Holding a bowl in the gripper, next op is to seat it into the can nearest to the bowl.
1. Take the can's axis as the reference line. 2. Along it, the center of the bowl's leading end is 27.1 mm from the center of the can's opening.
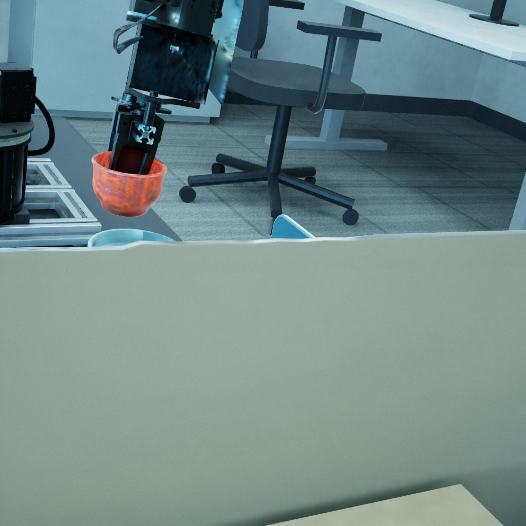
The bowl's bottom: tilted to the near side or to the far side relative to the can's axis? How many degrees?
0°
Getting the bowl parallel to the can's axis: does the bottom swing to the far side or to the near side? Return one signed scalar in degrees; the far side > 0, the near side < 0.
0
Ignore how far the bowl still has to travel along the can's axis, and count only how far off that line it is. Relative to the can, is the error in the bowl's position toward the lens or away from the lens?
Toward the lens
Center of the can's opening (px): (137,246)
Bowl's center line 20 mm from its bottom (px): (127,180)
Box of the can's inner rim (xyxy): [91, 229, 182, 265]
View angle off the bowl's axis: 69°
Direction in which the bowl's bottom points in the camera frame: [-0.18, 0.91, 0.38]
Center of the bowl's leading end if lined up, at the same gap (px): (141,208)
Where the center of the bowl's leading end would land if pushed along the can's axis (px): (119,248)
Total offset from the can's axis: 12.9 mm
